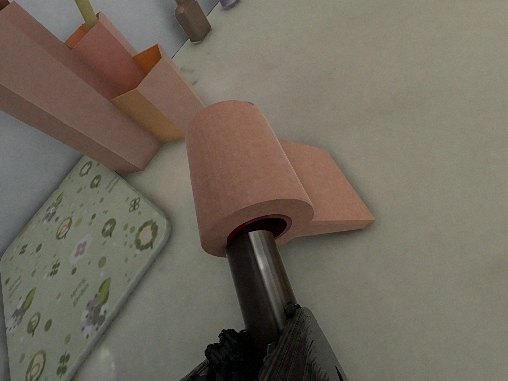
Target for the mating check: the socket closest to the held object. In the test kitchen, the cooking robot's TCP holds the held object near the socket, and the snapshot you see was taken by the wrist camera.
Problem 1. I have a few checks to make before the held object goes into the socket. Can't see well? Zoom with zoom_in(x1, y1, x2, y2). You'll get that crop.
zoom_in(130, 170, 340, 380)
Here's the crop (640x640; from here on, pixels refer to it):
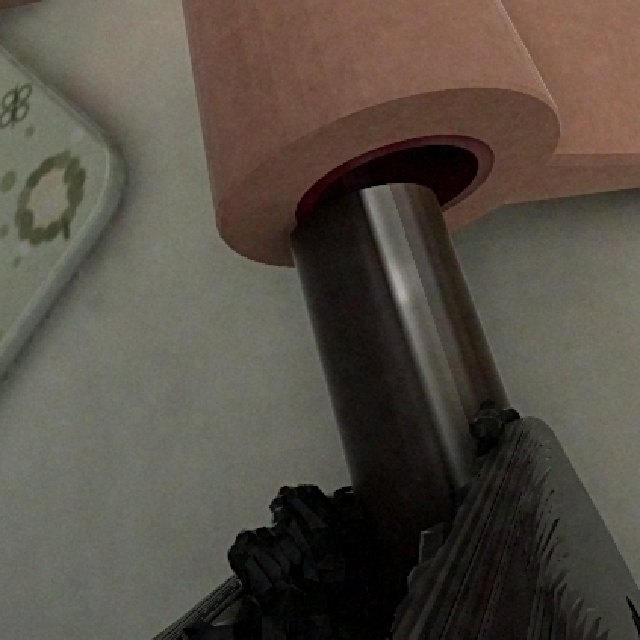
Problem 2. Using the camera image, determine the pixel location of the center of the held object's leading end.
[364, 222]
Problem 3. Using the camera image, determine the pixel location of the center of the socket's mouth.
[397, 191]
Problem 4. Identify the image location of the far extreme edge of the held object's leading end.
[374, 248]
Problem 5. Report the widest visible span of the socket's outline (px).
173 px
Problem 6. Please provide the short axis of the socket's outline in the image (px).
70 px
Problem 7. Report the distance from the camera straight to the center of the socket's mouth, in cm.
7.4 cm
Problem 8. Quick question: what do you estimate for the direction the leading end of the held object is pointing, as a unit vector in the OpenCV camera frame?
[-0.29, -0.77, 0.57]
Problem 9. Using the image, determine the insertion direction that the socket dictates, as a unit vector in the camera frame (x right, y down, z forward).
[-0.28, -0.78, 0.56]
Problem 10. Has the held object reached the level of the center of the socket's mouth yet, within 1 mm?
Yes
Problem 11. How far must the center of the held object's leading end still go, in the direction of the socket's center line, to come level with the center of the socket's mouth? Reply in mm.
0.3 mm
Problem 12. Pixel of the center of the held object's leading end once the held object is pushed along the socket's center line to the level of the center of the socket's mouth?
[363, 220]
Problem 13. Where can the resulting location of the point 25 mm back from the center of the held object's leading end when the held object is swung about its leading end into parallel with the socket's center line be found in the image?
[436, 468]
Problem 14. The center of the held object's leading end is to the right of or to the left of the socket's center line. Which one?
Left
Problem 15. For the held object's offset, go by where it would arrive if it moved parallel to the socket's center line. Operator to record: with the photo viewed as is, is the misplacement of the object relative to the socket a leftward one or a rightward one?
Leftward
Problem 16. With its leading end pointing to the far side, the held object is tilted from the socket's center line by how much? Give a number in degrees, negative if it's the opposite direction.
0
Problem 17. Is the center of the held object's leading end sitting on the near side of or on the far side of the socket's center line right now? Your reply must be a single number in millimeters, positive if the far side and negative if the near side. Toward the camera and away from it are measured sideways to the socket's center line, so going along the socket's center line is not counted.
+4.8
